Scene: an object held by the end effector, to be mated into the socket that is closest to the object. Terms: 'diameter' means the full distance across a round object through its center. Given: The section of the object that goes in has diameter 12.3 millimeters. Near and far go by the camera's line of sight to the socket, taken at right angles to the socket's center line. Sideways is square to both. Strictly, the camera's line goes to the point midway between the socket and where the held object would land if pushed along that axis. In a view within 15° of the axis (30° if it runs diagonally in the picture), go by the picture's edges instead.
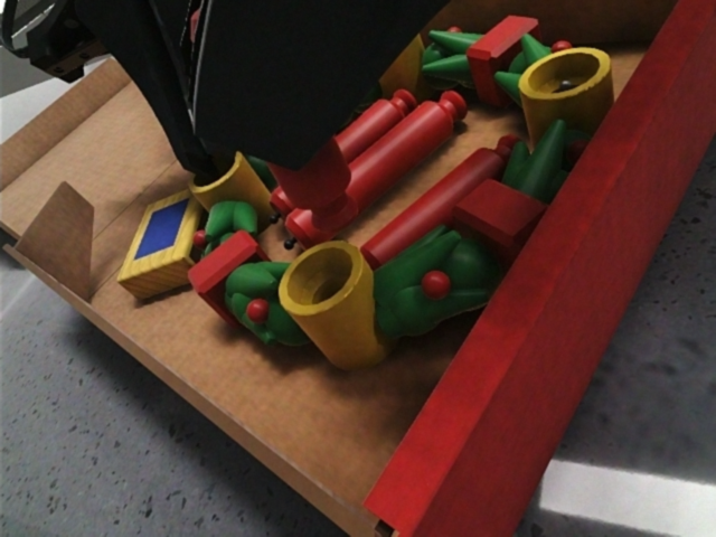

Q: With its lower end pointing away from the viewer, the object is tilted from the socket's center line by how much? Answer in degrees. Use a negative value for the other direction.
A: -2
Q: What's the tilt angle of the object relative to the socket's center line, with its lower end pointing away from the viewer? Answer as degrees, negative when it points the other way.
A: -2
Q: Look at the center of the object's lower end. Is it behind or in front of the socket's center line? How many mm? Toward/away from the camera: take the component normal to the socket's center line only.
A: 3.1 mm behind
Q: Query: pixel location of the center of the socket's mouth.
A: (319, 275)
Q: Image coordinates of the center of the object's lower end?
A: (337, 218)
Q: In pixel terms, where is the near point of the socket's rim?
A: (332, 296)
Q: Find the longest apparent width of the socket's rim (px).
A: 74
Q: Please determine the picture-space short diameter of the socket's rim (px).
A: 47
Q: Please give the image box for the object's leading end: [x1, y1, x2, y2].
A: [315, 201, 360, 235]
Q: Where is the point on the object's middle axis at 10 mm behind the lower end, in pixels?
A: (320, 186)
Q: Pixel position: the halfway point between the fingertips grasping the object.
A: (232, 117)
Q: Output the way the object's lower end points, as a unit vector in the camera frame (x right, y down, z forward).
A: [0.37, 0.67, 0.64]
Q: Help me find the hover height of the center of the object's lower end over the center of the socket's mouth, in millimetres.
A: 9.2
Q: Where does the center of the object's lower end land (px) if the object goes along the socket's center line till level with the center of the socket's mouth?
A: (353, 243)
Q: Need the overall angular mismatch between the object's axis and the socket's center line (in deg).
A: 4
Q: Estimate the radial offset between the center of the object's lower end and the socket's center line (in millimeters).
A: 12.2
